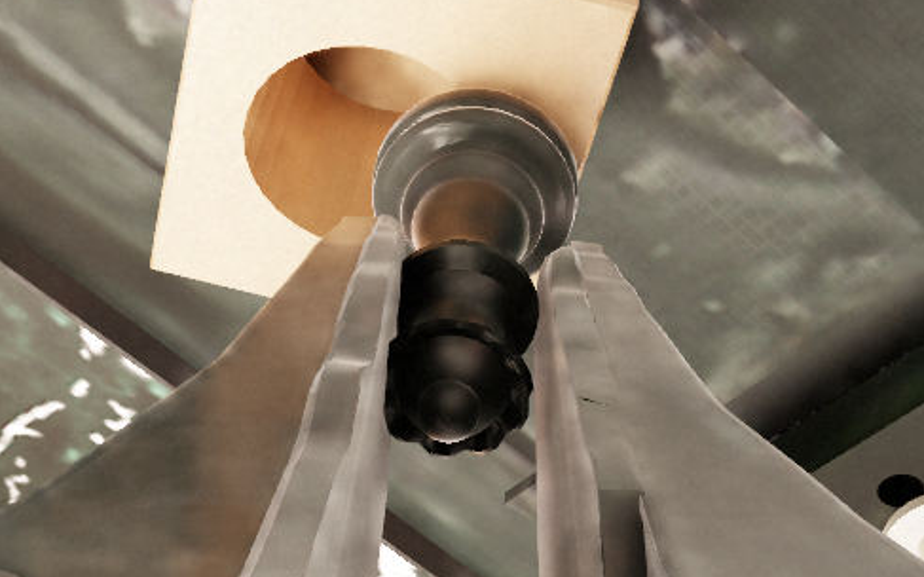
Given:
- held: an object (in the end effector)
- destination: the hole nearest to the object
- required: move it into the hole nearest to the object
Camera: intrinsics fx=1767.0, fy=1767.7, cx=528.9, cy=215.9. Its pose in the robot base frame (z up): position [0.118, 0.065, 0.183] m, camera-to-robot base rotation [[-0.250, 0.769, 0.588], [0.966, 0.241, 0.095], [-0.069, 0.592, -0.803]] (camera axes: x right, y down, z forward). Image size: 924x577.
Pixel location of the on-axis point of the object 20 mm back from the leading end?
(464, 283)

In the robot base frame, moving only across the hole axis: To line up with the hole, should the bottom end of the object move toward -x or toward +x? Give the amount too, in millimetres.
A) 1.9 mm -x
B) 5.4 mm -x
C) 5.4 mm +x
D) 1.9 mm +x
D

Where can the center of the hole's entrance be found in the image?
(364, 151)

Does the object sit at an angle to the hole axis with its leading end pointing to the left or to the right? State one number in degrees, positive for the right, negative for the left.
0

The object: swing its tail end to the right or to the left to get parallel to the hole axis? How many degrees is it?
0 degrees

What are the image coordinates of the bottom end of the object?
(476, 179)

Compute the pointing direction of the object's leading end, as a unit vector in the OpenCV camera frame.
[0.03, -0.46, 0.89]

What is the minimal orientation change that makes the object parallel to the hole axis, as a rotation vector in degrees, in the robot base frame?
[0, 10, 0]

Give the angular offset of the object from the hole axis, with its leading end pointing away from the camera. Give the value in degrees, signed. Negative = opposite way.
+10

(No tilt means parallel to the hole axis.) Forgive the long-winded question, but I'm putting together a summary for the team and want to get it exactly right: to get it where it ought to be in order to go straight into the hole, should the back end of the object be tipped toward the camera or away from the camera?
Away

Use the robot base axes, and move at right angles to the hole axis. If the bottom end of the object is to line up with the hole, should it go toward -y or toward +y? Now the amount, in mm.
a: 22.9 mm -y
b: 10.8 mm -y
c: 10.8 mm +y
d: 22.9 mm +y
b

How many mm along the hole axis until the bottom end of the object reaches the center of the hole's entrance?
2.7 mm

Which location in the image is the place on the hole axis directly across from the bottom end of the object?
(360, 167)

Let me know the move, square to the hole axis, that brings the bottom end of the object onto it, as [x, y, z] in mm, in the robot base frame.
[1.9, -10.8, 0.0]

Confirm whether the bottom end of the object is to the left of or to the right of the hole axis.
right

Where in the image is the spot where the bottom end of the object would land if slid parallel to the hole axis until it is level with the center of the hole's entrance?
(479, 163)

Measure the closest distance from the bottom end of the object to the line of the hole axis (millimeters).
11.0
